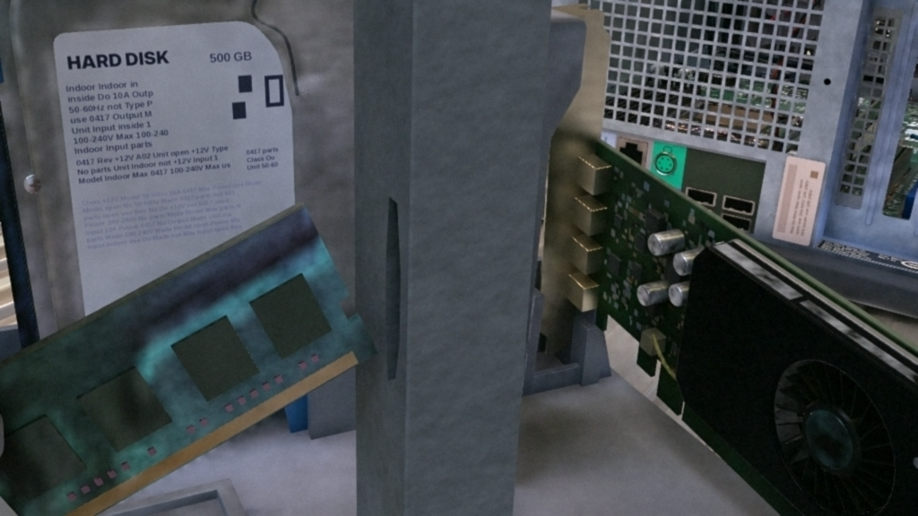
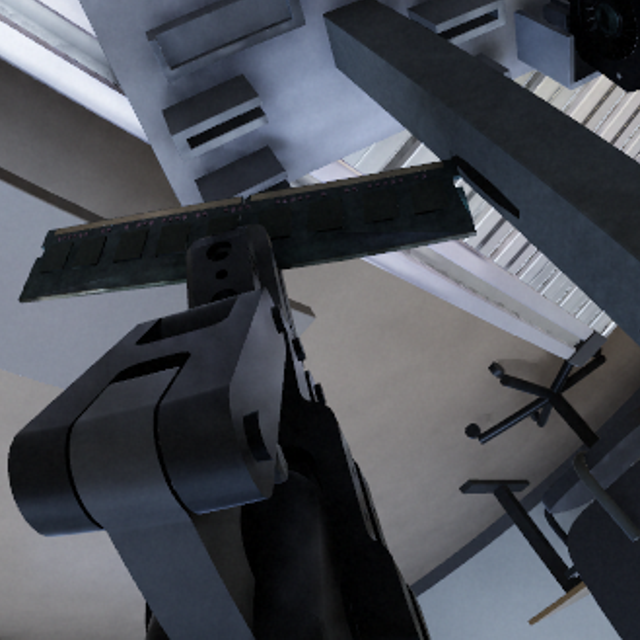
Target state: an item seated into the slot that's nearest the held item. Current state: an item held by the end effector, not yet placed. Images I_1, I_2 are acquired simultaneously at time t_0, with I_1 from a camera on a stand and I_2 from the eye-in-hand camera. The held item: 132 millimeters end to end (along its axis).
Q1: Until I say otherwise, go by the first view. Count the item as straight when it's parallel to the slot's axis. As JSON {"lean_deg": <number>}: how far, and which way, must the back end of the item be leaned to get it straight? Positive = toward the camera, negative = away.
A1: {"lean_deg": 12}
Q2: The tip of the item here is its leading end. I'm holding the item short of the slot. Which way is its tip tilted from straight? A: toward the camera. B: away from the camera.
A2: A
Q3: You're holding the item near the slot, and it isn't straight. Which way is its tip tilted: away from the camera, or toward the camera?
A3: toward
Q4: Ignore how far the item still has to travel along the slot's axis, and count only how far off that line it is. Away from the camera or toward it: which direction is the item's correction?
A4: Toward the camera.
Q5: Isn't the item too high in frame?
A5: Yes
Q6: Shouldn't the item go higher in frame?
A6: No
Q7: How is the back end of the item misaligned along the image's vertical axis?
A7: Tilted down
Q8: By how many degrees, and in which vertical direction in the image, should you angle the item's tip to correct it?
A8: 20° down
